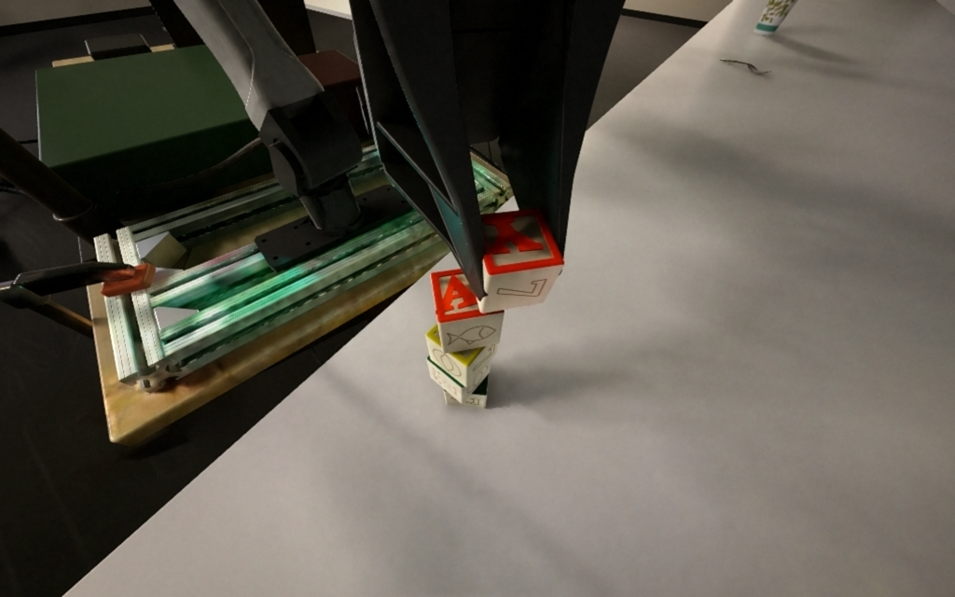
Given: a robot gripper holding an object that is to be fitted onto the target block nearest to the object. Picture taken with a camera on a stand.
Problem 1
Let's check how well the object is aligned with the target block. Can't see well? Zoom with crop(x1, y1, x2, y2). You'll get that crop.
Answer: crop(330, 130, 590, 390)
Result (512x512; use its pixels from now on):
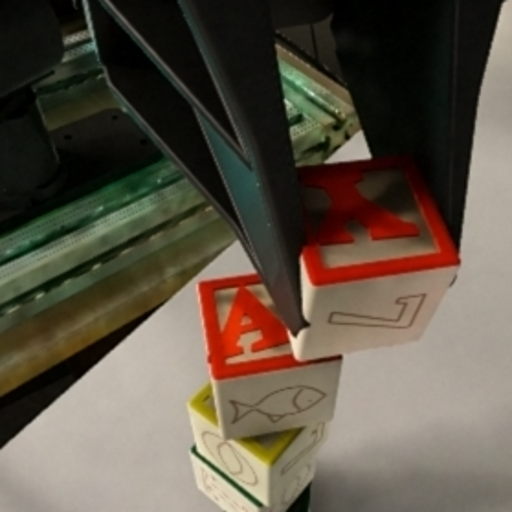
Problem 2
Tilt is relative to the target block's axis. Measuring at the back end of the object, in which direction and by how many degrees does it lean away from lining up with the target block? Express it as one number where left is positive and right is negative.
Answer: -4°
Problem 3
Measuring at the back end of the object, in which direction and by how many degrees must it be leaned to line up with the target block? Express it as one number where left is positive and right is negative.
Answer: +4°
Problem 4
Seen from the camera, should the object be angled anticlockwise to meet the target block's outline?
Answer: No
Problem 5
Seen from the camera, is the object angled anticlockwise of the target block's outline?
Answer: Yes
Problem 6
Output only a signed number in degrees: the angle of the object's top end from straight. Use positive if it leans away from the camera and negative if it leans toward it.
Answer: -6
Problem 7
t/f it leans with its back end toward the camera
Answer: true
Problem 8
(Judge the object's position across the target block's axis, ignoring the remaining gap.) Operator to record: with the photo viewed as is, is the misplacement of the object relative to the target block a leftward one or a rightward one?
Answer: Rightward
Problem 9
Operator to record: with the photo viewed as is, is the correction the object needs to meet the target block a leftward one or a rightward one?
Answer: Leftward
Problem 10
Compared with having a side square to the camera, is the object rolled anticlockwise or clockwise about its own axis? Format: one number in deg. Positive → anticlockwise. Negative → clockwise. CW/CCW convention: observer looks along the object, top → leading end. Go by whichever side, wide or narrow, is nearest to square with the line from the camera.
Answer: +29
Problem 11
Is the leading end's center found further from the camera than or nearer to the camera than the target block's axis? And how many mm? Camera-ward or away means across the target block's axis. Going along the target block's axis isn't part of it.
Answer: Further, 5.6 mm
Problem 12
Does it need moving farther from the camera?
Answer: No.
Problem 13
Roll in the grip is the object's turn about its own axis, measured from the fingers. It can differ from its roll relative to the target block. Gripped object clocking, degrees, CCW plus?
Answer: -7°
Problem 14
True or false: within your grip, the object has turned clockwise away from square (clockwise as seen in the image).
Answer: True
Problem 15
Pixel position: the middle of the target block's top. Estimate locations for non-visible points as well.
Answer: (266, 317)
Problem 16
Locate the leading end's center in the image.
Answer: (342, 298)
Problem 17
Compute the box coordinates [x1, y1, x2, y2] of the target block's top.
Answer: [194, 262, 345, 381]
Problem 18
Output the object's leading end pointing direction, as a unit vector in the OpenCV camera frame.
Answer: [-0.08, 0.51, 0.86]
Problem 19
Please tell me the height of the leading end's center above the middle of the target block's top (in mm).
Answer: 2.0 mm
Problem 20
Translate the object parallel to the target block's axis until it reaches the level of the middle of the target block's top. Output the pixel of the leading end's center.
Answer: (341, 304)
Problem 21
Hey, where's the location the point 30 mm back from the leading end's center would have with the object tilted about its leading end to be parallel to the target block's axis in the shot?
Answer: (356, 200)
